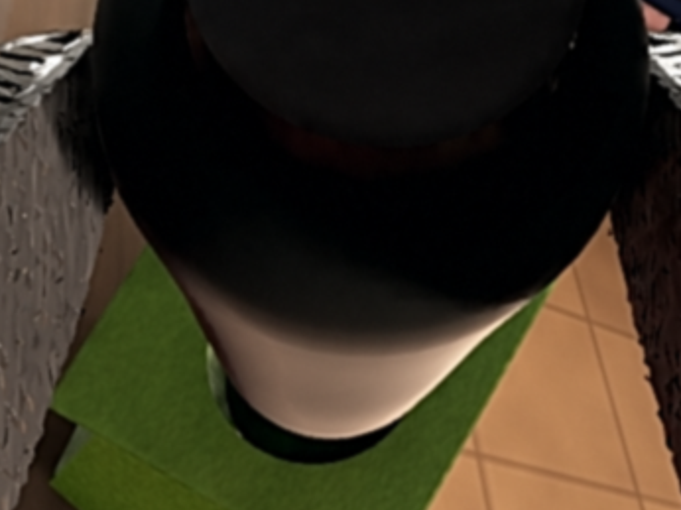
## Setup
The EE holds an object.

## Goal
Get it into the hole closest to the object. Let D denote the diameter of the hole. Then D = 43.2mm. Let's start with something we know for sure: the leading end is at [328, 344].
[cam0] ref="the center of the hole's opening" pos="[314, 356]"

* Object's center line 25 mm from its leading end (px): [332, 314]
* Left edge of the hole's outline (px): [206, 357]
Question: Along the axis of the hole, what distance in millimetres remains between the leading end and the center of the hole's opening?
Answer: Unclear from nearly end-on: probably 0 to 15 mm. A look from the side would settle it.
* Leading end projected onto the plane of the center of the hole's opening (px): [329, 352]
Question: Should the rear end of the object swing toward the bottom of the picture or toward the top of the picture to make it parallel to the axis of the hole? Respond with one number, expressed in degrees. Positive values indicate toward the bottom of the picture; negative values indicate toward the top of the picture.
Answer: 1
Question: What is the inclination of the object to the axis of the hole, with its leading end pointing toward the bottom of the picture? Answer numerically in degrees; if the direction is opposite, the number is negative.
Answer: 1
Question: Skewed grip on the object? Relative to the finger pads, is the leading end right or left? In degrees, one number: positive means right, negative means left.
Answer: -4
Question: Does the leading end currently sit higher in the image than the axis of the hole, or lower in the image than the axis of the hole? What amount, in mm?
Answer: 0.9 mm higher
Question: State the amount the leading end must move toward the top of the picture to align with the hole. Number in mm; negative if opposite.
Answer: -0.9
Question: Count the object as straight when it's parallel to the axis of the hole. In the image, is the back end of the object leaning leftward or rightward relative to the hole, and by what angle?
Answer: Rightward, 3°
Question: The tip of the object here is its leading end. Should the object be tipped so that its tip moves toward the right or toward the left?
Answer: Its tip should move toward the right.
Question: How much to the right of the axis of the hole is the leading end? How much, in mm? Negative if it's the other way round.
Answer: 3.0
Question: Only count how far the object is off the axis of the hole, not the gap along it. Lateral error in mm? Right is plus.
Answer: 3.0 mm
